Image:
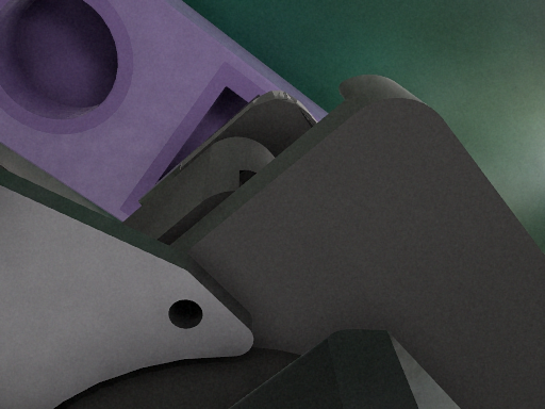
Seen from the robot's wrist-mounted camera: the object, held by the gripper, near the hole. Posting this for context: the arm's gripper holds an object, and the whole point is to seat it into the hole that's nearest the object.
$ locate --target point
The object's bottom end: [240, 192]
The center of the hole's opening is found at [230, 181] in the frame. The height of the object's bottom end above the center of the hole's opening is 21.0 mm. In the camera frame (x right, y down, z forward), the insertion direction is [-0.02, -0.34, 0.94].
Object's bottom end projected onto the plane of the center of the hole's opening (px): [242, 173]
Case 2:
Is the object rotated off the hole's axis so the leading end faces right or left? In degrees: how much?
Left, 1°
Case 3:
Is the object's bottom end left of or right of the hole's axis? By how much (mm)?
Right, 3.7 mm
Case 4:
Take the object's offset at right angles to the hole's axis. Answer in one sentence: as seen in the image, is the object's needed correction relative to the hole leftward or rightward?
Its needed correction is leftward.
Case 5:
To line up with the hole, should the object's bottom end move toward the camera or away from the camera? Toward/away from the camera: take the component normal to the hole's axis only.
Away
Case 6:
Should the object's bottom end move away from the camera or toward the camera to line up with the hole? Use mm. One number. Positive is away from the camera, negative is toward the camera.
+3.3
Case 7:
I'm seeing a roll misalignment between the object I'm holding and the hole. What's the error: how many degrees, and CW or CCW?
12° CW
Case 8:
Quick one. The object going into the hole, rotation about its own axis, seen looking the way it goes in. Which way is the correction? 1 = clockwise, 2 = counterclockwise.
2
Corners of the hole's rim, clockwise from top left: [226, 85], [322, 158], [235, 266], [140, 203]
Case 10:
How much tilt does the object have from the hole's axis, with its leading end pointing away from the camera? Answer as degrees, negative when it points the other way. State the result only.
-1
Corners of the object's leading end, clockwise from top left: [139, 197], [258, 93], [340, 186], [224, 279]
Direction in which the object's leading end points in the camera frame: [-0.04, -0.37, 0.93]
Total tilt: 2°
